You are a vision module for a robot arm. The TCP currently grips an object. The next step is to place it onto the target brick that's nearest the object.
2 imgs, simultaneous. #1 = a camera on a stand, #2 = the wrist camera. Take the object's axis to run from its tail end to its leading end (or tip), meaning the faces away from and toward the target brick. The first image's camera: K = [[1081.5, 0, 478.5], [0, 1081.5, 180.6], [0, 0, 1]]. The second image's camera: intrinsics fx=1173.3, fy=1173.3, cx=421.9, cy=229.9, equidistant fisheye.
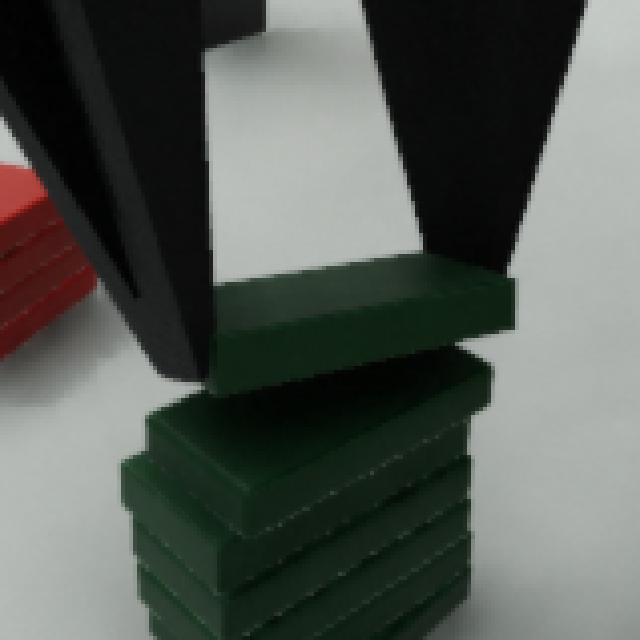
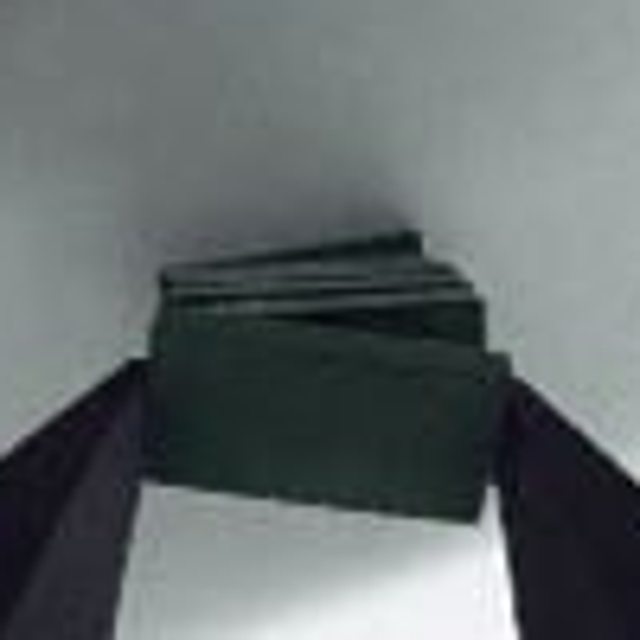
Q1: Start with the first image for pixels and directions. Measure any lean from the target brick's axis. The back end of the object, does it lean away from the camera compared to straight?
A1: Yes
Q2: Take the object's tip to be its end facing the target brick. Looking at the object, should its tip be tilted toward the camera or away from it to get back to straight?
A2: away
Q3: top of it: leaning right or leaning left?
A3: left
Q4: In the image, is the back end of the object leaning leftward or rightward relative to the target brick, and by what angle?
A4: Leftward, 3°
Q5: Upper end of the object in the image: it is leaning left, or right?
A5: left
